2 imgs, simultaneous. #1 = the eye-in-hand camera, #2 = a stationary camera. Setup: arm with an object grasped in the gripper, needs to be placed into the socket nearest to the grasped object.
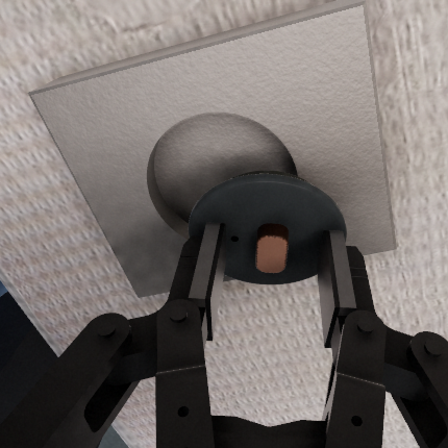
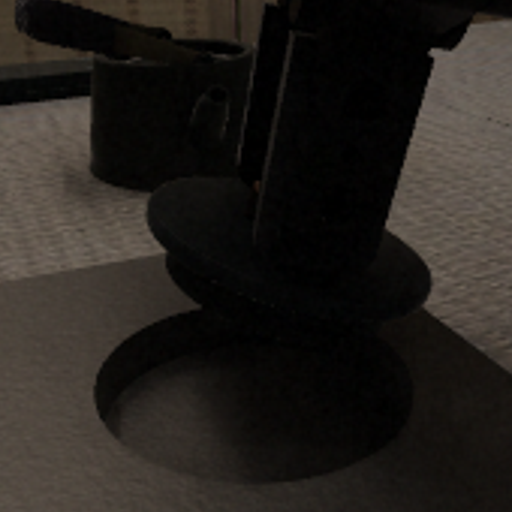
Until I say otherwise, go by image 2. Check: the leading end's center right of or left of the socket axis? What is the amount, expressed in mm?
5 mm right

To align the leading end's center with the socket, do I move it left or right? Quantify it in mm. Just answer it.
5 mm left

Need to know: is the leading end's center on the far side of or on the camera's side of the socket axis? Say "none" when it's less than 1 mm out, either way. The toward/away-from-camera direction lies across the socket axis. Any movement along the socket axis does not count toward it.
Far side

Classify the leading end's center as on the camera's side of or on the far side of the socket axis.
Far side

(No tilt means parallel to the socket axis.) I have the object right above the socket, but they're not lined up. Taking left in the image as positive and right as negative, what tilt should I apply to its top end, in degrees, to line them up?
16°

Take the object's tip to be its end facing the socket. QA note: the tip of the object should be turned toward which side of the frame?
Right

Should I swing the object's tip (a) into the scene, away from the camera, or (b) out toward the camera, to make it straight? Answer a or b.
a

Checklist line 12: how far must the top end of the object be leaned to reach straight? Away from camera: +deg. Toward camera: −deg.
-2°

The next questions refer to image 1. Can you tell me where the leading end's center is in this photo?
(268, 216)

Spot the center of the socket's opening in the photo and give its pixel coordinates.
(222, 187)

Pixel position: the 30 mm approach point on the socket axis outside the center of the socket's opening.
(212, 224)

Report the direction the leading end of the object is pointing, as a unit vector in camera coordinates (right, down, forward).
[0.03, -0.73, 0.68]

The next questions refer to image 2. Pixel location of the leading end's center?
(275, 285)

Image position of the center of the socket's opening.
(252, 376)

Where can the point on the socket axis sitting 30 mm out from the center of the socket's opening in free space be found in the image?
(252, 235)

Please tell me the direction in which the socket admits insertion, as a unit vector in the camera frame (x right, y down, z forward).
[0.03, 0.84, 0.55]

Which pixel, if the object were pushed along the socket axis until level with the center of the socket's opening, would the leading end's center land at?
(274, 326)

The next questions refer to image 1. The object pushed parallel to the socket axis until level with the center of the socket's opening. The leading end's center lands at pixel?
(269, 204)
